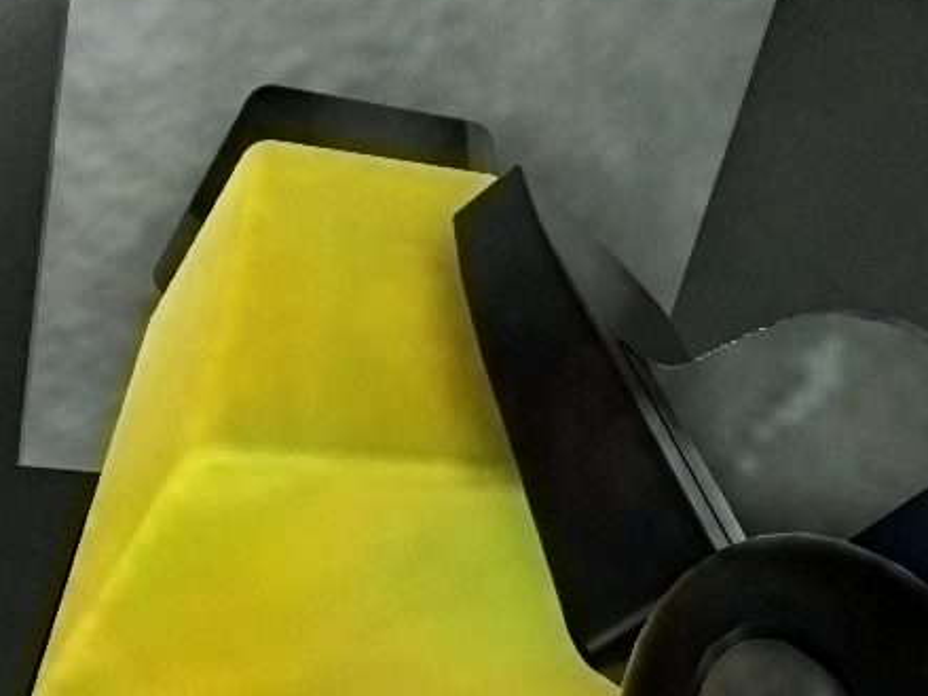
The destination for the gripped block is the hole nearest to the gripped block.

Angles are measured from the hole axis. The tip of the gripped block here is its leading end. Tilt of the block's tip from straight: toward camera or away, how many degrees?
Toward, 7.5°
